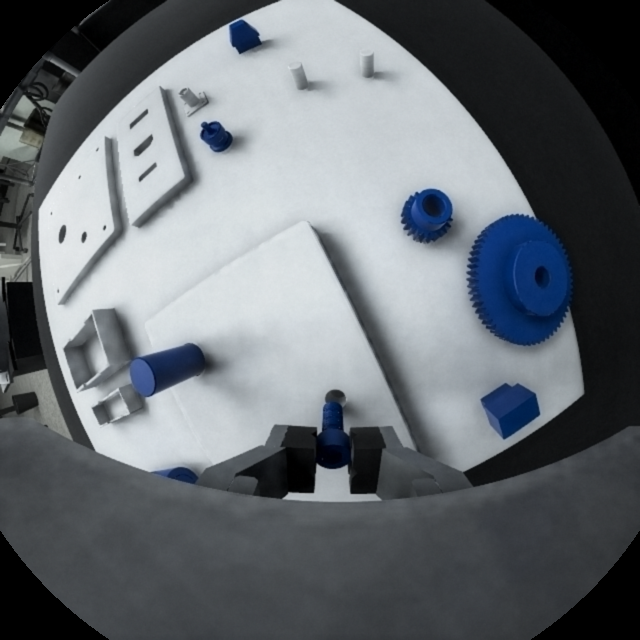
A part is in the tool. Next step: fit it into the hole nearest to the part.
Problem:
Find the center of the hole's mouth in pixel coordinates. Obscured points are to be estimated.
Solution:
[335, 399]
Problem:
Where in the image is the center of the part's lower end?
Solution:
[332, 408]
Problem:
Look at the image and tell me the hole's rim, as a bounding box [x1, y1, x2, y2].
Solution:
[325, 389, 346, 409]
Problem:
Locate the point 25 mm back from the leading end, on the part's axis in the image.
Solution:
[332, 450]
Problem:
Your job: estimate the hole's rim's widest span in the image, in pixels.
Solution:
21 px
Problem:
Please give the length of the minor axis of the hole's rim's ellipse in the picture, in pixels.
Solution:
19 px
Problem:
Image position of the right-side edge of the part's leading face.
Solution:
[342, 410]
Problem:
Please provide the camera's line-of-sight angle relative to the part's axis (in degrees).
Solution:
36.1°
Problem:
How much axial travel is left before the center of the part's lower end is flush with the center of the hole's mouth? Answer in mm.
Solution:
4.6 mm
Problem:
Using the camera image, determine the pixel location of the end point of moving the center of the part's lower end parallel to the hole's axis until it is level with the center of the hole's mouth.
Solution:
[333, 404]
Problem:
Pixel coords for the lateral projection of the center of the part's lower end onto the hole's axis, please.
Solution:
[334, 403]
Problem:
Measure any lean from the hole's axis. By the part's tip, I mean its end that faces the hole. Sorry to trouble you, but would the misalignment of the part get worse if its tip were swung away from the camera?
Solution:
No
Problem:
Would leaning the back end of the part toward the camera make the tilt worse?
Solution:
No
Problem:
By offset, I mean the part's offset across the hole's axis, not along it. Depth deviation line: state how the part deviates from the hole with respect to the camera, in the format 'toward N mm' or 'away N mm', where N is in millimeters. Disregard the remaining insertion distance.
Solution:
away 2.5 mm
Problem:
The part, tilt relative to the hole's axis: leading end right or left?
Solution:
left
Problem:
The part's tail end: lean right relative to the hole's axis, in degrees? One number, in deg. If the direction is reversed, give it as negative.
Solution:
+9.8
